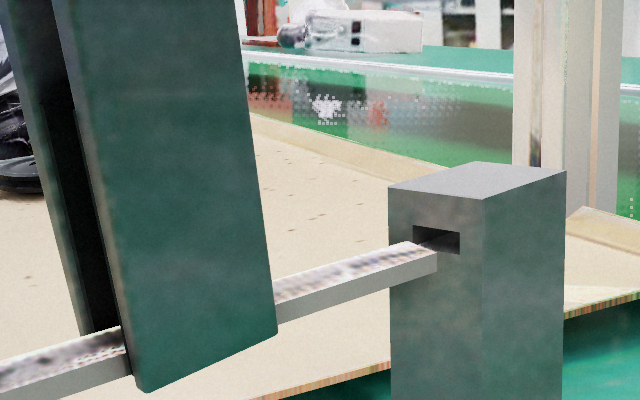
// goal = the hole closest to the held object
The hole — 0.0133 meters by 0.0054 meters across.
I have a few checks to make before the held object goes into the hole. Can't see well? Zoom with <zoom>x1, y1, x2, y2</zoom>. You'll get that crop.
<zoom>250, 130, 520, 400</zoom>
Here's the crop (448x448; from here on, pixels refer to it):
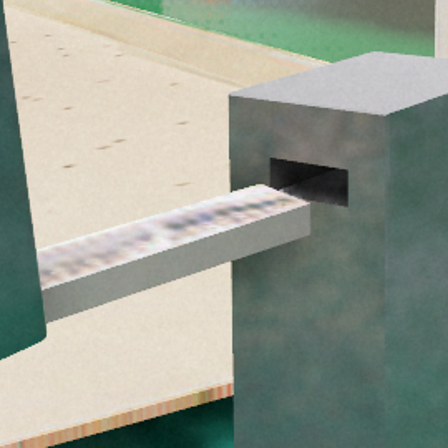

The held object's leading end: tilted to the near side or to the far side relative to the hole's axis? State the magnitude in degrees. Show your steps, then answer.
If it were straight, the held object would be seen about 38° from end-on
It's seen about 50° from end-on
Its rear end leans 50 - 38 = 12° to the far side, so its leading end points to the near side
Answer: Near side, 12°

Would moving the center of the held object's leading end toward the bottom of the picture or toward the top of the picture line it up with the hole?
Up

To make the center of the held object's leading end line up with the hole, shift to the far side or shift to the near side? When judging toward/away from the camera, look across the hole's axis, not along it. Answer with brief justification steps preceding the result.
Leading end at (289, 207), hole at (308, 181)
Gap along the axis ≈ 2.7 mm
Pushed straight in, it lands at (299, 203)
Its miss has a component of 15.6 px to the far side
Scale that way ≈ 5.62 px/mm
Offset = 15.6 / 5.62 = 2.8 mm
Answer: Near side

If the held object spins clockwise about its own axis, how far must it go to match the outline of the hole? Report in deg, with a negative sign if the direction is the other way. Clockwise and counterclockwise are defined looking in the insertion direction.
-1

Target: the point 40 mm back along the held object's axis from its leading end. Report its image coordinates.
(59, 278)

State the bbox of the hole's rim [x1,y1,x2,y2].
[269, 157, 348, 207]

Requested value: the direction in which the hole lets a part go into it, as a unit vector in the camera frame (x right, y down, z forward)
[0.65, -0.18, 0.74]

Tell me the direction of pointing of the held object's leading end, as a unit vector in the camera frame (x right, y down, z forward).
[0.80, -0.20, 0.57]

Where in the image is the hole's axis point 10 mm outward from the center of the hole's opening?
(267, 197)

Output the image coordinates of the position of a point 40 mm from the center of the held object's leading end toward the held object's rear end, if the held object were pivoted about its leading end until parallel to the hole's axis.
(105, 278)
